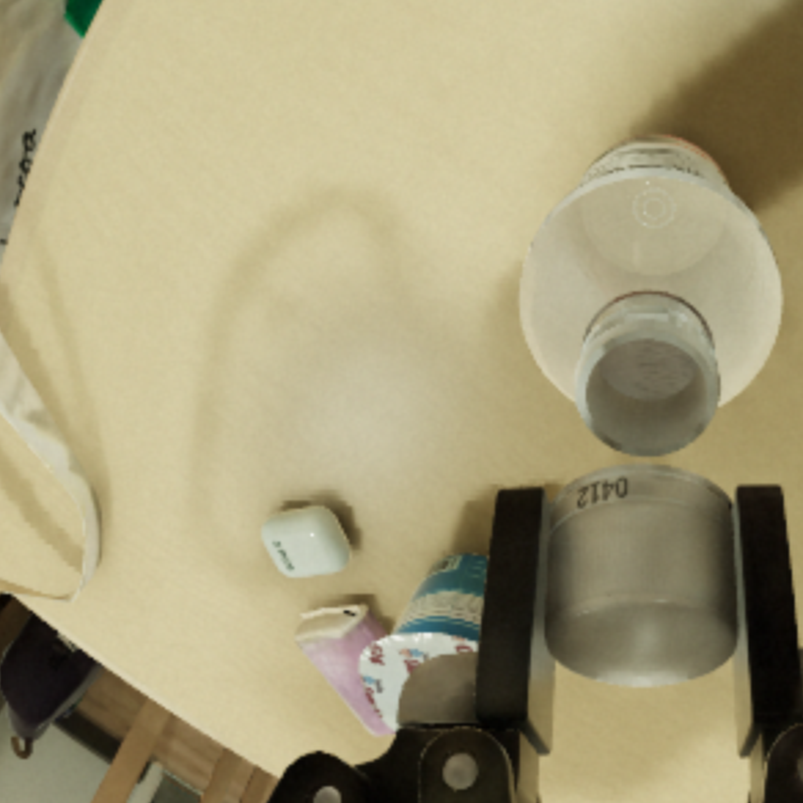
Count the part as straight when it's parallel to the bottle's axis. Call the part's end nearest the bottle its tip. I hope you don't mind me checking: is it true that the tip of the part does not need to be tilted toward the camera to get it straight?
Yes

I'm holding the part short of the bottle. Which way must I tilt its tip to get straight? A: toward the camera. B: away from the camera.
B

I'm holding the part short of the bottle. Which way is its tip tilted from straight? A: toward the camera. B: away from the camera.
A

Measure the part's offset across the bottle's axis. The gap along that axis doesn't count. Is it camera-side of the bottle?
No.

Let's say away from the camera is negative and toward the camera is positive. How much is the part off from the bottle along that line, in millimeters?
-15.6 mm

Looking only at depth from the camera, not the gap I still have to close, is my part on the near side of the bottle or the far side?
It's on the far side.
